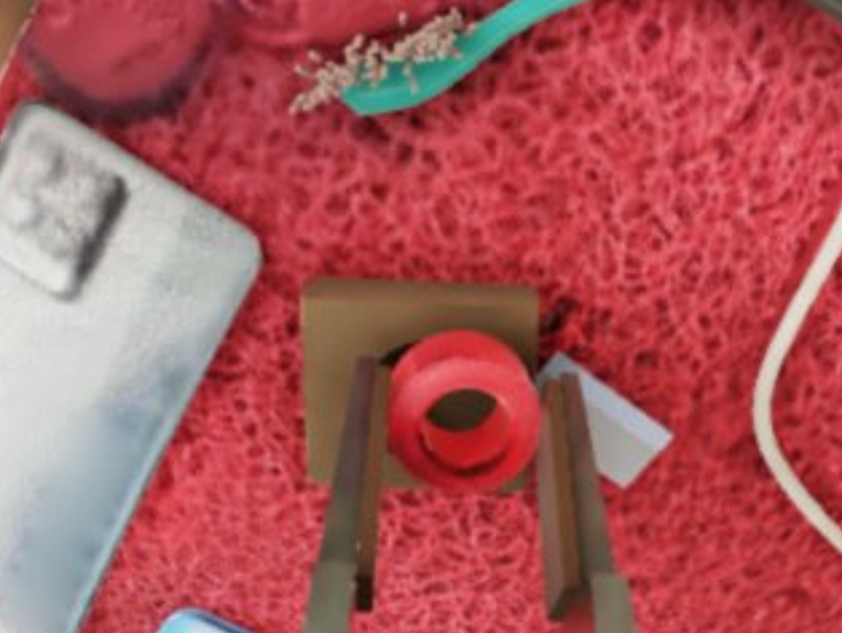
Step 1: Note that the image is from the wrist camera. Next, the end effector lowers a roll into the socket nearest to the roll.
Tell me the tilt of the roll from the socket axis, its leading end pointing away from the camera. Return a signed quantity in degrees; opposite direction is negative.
1
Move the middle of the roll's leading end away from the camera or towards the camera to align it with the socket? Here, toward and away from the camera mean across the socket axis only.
Away
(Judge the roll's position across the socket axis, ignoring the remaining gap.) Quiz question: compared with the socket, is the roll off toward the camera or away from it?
Toward it
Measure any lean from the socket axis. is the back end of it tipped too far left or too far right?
right
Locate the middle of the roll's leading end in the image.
(458, 397)
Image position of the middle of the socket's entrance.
(432, 405)
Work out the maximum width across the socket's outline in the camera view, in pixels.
142 px
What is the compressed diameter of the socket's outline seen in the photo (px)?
126 px
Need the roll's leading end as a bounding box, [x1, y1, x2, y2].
[386, 329, 529, 459]
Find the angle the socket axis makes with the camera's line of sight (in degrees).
26°
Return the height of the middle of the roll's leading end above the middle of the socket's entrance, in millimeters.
5.1 mm
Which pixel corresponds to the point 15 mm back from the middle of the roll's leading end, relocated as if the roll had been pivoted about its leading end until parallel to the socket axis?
(459, 429)
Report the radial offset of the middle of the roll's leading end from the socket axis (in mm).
7.3 mm
